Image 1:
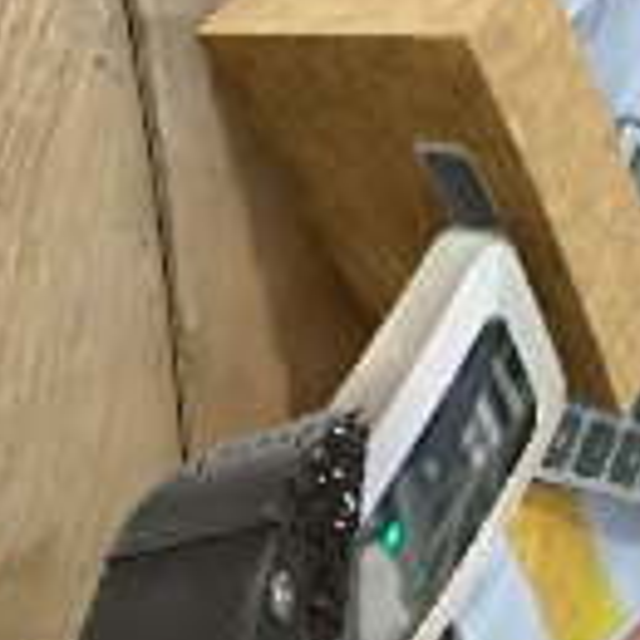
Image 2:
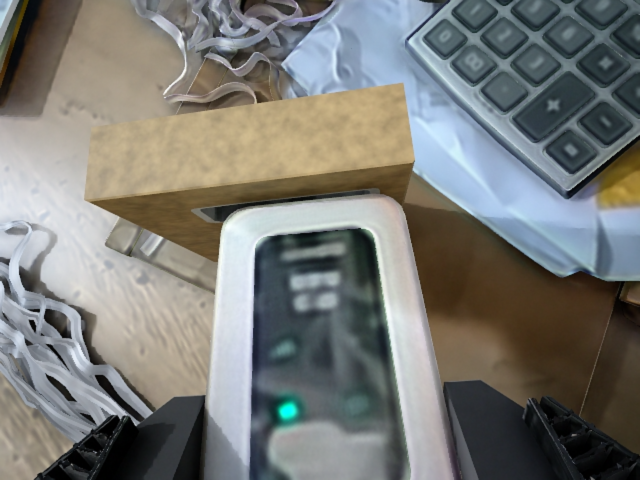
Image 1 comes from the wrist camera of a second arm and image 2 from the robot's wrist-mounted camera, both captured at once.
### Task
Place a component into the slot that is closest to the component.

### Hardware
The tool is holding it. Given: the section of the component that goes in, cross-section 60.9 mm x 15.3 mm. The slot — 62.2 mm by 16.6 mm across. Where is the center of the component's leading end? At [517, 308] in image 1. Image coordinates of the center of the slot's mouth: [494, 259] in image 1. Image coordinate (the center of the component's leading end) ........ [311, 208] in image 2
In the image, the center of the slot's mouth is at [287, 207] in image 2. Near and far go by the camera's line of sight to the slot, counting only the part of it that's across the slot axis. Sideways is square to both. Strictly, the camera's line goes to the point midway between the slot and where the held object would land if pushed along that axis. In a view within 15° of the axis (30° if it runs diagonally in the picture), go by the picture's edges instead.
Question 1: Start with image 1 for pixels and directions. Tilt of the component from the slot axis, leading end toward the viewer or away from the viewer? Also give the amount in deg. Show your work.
If it were straight, the component would be seen about 65° from end-on
It's seen about 56° from end-on
Its back end leans 65 - 56 = 9° toward the viewer, so its leading end points away from the viewer
So: away, 9 deg

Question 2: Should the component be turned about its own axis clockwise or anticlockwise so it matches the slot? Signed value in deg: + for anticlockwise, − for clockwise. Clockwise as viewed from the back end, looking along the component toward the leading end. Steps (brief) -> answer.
Across its leading end, its midline runs from [492, 306] to [543, 310]
Matched to the slot, that would run from [492, 306] to [542, 309]
So it's rolled about 2° clockwise
So: 2

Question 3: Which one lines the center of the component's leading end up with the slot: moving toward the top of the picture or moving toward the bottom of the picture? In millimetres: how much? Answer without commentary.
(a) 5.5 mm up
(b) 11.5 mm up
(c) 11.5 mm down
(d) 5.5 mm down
b

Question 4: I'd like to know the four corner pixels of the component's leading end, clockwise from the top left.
[454, 226], [507, 227], [570, 383], [522, 376]

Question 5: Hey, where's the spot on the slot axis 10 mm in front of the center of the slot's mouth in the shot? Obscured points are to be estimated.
[468, 290]

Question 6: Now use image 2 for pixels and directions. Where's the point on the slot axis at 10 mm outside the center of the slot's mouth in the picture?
[288, 232]

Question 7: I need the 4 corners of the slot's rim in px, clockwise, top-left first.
[197, 208], [371, 188], [371, 205], [216, 222]

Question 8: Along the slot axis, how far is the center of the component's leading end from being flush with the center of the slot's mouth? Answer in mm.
3.9 mm

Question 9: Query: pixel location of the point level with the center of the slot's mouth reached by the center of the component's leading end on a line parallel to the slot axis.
[311, 198]

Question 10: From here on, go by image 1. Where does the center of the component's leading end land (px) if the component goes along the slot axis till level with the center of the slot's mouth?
[527, 296]
